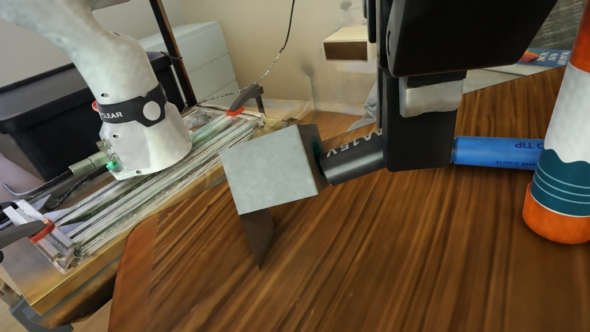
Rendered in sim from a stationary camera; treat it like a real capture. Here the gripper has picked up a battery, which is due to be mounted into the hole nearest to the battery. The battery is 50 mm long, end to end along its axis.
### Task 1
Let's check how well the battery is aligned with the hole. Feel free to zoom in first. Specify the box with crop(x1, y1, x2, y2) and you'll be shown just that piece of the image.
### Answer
crop(270, 100, 400, 230)
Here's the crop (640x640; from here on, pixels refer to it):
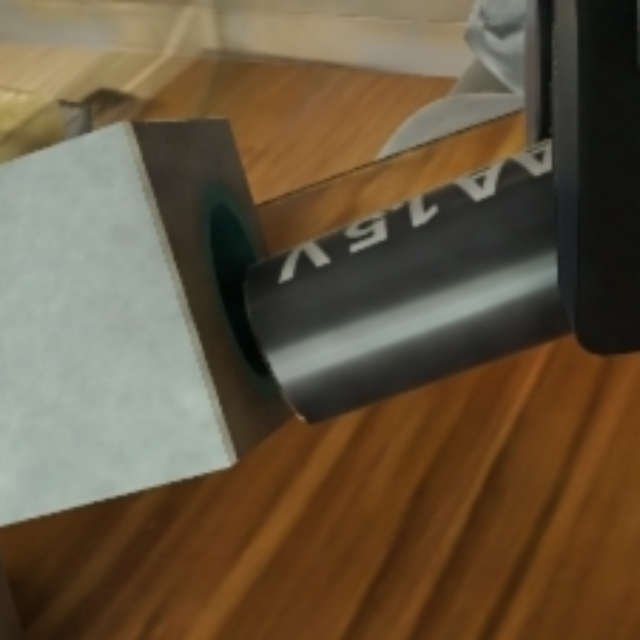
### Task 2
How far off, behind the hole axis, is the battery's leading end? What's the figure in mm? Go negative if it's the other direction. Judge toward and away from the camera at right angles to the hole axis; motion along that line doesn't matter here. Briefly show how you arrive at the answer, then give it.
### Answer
Leading end at (274, 346), hole at (242, 289)
Gap along the axis ≈ 2.6 mm
Pushed straight in, it lands at (247, 354)
Its miss has a component of 14.4 px toward the viewer
Scale that way ≈ 3.33 px/mm
Offset = 14.4 / 3.33 = 4.3 mm
=> -4.3
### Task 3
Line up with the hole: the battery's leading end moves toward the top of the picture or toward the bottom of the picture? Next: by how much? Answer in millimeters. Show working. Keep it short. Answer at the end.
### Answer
Leading end at (274, 346), hole at (242, 289)
Gap along the axis ≈ 2.6 mm
Pushed straight in, it lands at (247, 354)
Its miss has a component of 63.9 px toward the bottom of the picture
Scale that way ≈ 11.29 px/mm
Offset = 63.9 / 11.29 = 5.7 mm
=> up, 5.7 mm
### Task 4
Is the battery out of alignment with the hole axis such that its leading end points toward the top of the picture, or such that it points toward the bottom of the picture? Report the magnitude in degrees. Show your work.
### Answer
Leading end at (274, 346)
20 mm back along its center line: (494, 259)
If it were straight, that would be at (501, 281)
The difference has a component of 23.2 px toward the top of the picture
At about 12.17 px/mm, that's 23.2 / 12.17 = 1.9 mm
Its rear end leans asin(1.9 / 20) = 5° that way, so its leading end points toward the bottom of the picture
=> down, 5°
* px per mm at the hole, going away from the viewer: 3.2
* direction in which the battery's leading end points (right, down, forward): [-0.87, 0.36, 0.34]
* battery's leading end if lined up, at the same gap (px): (269, 281)
